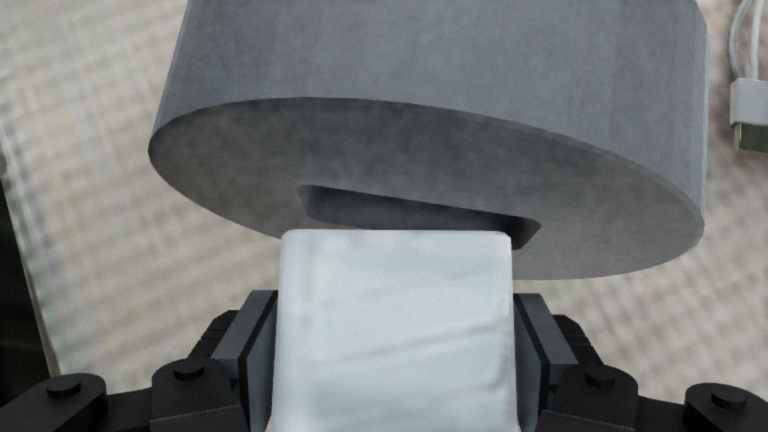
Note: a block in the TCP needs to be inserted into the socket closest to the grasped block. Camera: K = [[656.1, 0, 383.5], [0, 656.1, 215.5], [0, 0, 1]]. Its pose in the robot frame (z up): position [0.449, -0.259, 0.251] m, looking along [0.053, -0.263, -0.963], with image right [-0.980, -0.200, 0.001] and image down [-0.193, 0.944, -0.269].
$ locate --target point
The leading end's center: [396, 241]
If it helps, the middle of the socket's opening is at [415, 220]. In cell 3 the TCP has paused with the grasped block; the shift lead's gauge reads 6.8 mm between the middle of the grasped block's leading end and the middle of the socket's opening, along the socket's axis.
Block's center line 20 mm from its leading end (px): [395, 325]
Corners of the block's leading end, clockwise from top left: [278, 227], [514, 229], [496, 254], [297, 252]
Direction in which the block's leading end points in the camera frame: [0.02, -0.97, 0.26]
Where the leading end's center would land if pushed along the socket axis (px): [400, 215]
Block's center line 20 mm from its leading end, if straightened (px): [382, 324]

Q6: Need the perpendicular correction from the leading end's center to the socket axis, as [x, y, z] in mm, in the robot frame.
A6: [-3.8, -0.2, -2.8]

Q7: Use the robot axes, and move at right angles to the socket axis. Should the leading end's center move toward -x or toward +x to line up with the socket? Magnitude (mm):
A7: 4 mm -x

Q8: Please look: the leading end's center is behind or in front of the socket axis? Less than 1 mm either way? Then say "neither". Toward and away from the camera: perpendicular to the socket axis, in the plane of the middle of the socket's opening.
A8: In front

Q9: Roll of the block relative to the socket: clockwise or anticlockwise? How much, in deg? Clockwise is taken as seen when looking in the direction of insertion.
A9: 2 degrees anticlockwise

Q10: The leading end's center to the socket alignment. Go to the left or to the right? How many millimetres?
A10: 4 mm right

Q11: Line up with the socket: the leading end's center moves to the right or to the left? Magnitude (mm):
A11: 4 mm right

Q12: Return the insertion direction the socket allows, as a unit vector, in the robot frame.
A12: [0.04, -1.00, 0.00]

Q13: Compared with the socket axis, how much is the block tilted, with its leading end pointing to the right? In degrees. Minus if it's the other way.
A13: -8

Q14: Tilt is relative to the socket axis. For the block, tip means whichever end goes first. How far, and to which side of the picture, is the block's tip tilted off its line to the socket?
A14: 8° to the left
